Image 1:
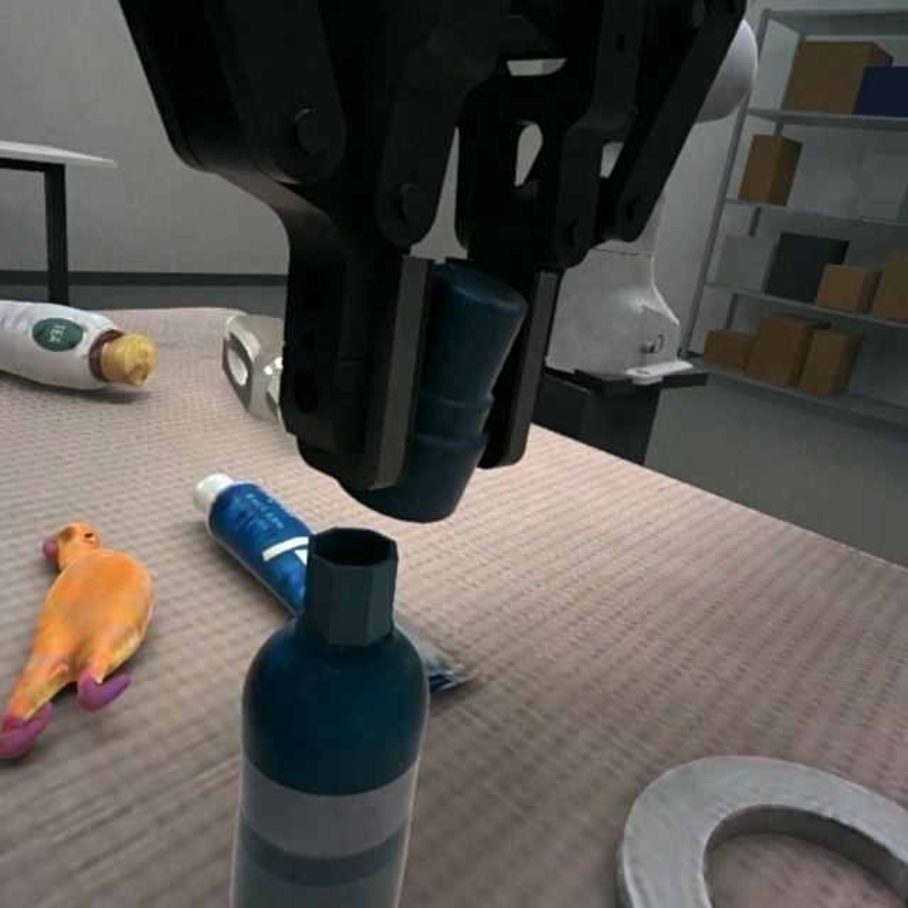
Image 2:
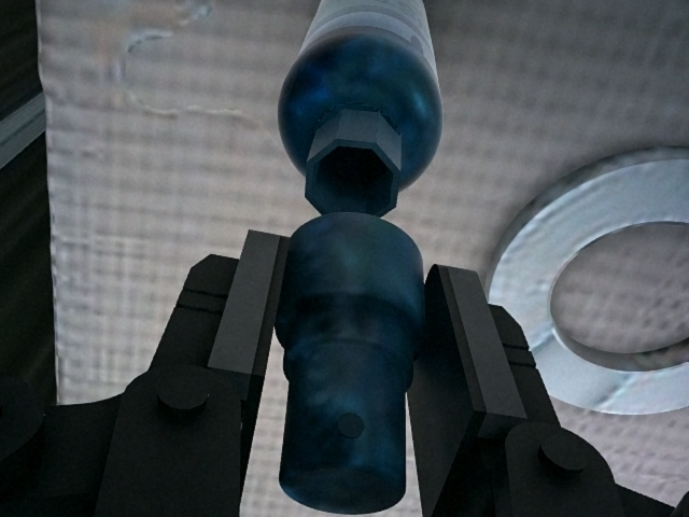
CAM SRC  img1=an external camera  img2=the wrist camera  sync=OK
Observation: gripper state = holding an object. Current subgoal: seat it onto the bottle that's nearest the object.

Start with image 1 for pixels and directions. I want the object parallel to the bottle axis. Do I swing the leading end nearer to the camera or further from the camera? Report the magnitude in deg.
Nearer, 9°
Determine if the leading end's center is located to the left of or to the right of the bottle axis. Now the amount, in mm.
Right, 6.6 mm
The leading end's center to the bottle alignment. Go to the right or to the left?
Left
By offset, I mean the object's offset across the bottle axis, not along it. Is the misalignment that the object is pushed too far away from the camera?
No
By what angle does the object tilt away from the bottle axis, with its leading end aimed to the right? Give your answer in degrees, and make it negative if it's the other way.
-12
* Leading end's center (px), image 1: (394, 485)
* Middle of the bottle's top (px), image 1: (353, 547)
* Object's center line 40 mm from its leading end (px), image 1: (470, 291)
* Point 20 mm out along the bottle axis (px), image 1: (363, 452)
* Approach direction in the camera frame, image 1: [-0.14, 0.93, 0.33]
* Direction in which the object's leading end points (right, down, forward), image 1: [-0.35, 0.82, 0.45]
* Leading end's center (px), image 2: (354, 260)
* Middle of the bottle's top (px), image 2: (351, 185)
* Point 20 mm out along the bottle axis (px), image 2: (344, 238)
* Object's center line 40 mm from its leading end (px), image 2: (335, 477)
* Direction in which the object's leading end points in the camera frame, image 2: [0.07, -0.73, 0.68]
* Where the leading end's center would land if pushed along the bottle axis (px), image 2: (358, 218)
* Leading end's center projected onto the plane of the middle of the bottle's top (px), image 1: (386, 557)
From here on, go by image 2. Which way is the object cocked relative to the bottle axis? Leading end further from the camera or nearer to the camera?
Nearer
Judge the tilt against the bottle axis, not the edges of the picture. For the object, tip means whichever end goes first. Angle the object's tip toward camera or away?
away
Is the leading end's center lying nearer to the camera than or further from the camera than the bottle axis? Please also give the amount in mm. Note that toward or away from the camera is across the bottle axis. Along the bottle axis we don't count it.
Further, 7.0 mm
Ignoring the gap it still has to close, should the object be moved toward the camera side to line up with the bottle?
Yes
